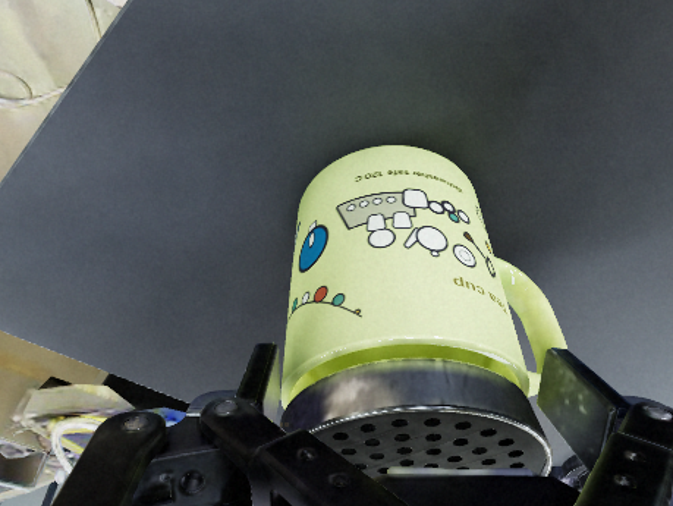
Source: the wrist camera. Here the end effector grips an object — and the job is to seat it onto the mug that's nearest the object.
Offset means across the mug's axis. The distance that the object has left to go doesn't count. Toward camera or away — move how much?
4 mm toward the camera.
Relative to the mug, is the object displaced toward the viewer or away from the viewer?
Away from the viewer
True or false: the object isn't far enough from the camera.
False
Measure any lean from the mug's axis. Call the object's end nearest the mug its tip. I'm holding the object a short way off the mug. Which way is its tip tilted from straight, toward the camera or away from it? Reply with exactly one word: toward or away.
away
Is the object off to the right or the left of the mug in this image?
The left
